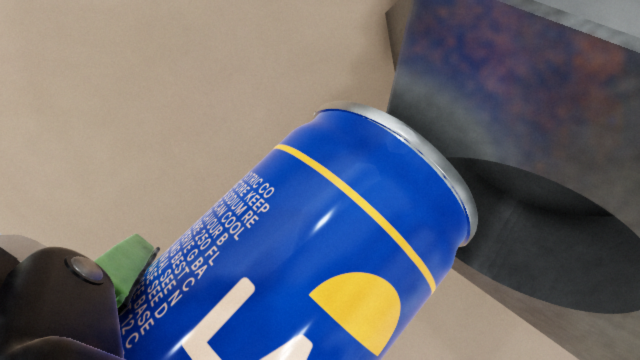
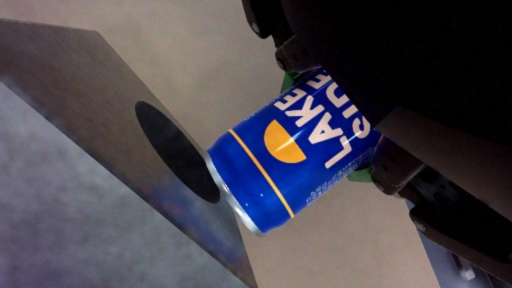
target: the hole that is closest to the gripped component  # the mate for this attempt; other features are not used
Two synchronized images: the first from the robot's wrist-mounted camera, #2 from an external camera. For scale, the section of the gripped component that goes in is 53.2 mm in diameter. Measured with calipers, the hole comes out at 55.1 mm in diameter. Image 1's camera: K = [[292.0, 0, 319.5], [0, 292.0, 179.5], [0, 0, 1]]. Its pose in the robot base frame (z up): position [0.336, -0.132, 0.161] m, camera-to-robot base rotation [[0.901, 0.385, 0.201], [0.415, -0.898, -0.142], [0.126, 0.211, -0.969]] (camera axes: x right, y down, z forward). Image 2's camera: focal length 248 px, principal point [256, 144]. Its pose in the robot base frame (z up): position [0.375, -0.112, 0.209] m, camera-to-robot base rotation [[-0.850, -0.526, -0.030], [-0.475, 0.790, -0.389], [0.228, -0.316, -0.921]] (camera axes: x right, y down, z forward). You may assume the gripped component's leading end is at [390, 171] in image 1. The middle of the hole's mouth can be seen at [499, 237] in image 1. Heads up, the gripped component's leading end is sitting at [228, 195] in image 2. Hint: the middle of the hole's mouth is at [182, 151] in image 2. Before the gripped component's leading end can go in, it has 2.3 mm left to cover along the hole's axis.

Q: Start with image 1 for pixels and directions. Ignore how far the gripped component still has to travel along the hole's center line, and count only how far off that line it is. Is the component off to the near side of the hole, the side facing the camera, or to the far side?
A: near
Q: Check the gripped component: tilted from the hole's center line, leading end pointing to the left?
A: no
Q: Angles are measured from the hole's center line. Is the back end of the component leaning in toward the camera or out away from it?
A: away
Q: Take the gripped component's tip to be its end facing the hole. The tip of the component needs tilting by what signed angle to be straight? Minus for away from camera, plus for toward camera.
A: -5°
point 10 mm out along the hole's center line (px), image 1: [480, 268]
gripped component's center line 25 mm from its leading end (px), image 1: [330, 238]
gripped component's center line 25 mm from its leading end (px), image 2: [269, 165]
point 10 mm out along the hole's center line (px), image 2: [200, 138]
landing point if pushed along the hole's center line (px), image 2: [225, 198]
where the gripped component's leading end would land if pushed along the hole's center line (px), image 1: [394, 165]
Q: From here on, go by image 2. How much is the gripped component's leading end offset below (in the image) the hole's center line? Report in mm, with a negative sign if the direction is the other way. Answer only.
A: 29
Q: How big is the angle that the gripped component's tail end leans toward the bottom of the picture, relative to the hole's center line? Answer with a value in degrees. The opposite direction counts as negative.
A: 1
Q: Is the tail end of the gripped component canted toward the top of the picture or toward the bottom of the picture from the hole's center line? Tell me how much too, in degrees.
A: 1 deg down
